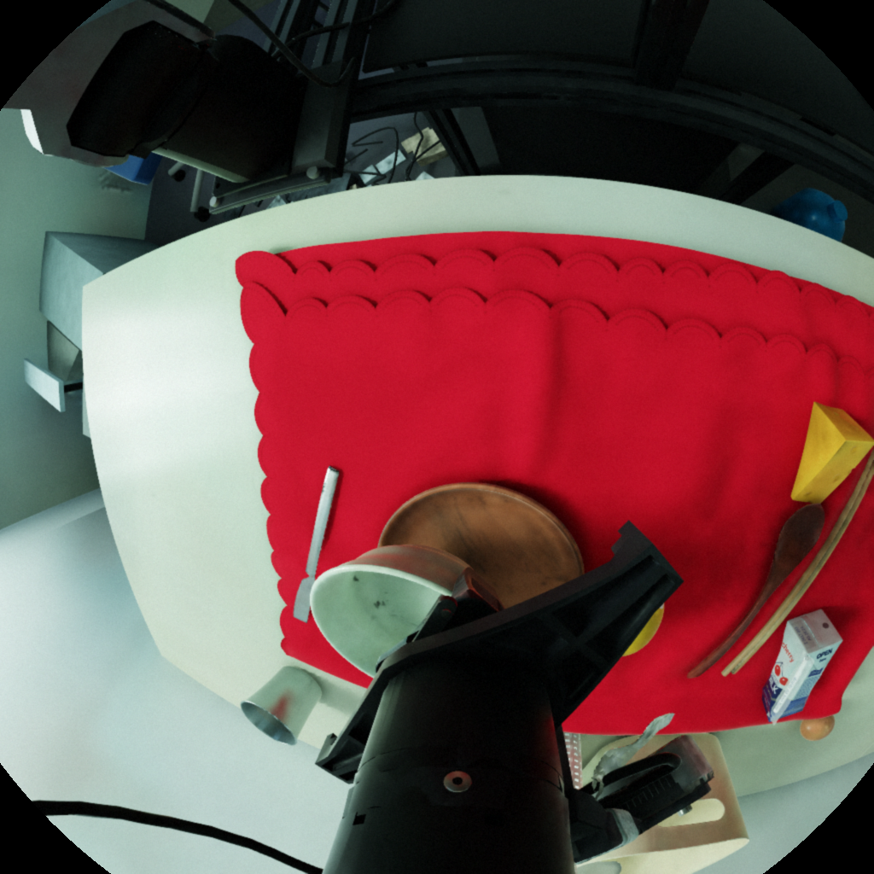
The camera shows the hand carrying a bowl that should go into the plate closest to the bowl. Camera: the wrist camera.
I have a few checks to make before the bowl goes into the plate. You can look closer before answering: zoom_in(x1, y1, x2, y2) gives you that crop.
zoom_in(240, 380, 710, 850)
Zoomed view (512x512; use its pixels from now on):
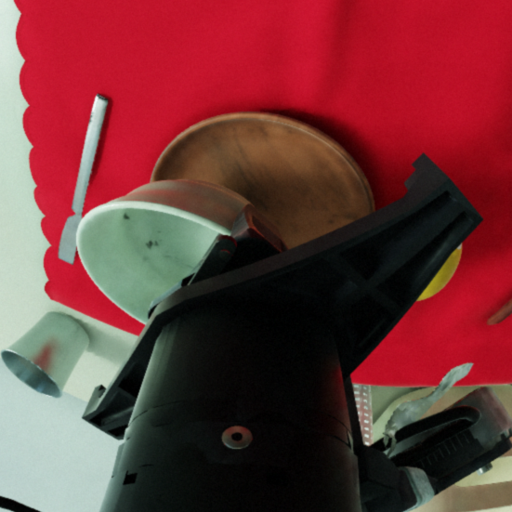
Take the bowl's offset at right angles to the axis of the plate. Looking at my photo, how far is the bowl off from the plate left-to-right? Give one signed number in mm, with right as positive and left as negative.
-27 mm
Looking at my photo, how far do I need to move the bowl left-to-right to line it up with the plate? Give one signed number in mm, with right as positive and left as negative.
+27 mm
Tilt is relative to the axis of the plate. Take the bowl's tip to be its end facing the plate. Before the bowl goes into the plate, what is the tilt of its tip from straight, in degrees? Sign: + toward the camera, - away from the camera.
+9°
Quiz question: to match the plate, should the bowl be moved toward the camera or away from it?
Toward it
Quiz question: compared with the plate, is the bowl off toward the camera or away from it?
Away from it
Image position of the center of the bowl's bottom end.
(206, 229)
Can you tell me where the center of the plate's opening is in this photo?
(256, 222)
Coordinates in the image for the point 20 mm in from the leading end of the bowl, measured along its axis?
(195, 252)
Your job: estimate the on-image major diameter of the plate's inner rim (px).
221
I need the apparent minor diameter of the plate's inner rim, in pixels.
177
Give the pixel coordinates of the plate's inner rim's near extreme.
(299, 127)
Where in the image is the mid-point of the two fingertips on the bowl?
(253, 229)
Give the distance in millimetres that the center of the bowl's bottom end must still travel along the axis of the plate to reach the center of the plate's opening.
13 mm
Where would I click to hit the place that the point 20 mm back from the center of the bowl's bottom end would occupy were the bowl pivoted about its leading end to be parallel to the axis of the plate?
(195, 248)
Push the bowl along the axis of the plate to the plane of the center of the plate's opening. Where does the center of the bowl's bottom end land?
(212, 218)
